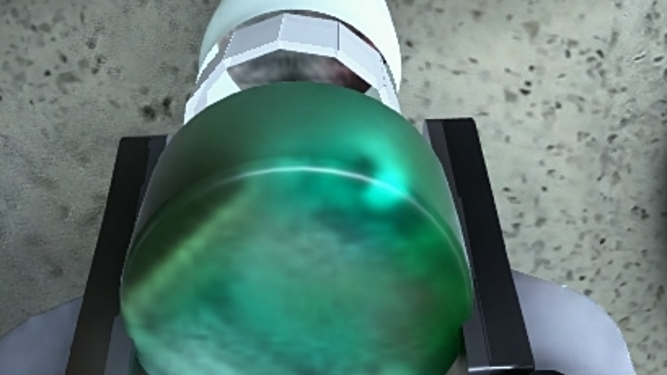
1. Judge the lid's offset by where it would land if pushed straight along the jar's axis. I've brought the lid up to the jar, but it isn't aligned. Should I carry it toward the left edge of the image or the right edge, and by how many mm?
The left edge, 2.2 mm
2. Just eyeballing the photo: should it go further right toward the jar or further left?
It should go further left.
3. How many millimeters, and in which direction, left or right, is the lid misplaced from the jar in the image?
2.2 mm, right
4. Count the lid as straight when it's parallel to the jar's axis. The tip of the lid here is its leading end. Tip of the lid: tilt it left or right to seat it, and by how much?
Right by 2°
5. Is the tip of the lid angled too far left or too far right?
Too far left
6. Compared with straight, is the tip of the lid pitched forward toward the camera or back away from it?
The tip is pitched forward toward the camera.
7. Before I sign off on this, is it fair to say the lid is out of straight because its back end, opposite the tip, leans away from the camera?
Yes
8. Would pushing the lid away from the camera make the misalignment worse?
Yes
